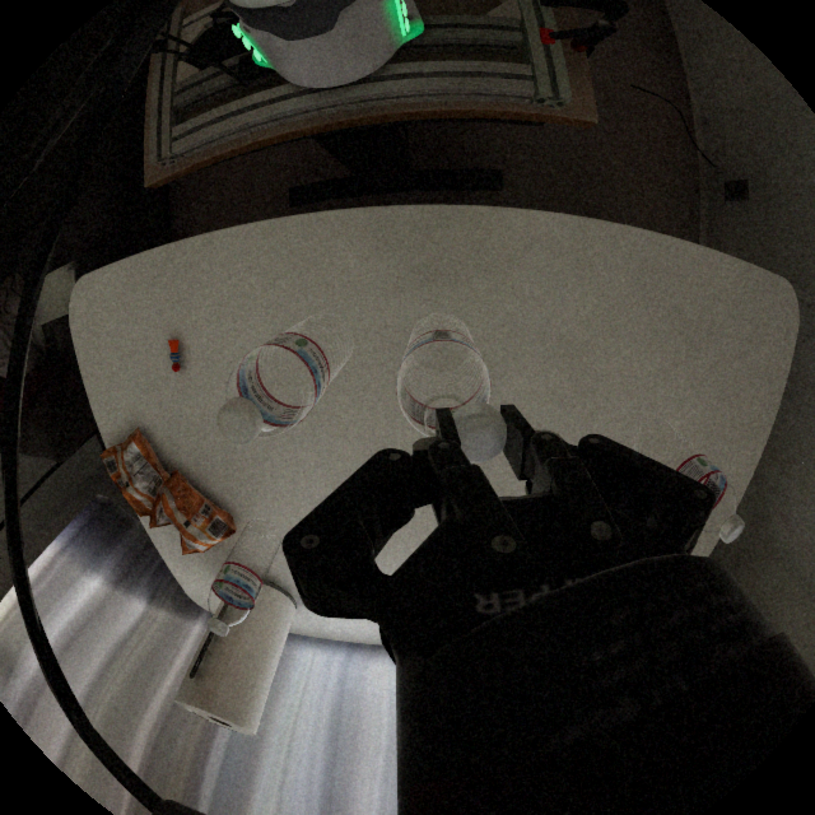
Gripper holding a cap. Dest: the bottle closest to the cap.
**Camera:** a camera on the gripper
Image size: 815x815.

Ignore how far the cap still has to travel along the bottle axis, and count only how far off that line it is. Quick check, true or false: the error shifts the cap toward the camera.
True
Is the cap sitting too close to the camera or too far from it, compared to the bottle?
Too close
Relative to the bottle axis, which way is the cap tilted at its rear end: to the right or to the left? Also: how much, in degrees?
5° right
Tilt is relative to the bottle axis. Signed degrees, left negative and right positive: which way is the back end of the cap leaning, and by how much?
+5°
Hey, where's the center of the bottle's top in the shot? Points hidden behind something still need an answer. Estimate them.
(446, 426)
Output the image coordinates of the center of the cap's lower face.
(475, 428)
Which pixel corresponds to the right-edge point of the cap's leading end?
(503, 422)
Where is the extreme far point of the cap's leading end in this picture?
(478, 452)
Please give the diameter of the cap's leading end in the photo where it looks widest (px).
57
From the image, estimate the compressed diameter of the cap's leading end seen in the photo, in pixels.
49
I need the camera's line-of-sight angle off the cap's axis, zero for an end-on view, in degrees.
30
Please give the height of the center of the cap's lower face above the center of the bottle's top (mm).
9.4
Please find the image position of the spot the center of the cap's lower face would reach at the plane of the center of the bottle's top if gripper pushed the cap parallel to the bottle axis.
(473, 419)
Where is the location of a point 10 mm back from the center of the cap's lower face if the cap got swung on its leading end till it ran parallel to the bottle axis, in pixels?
(478, 438)
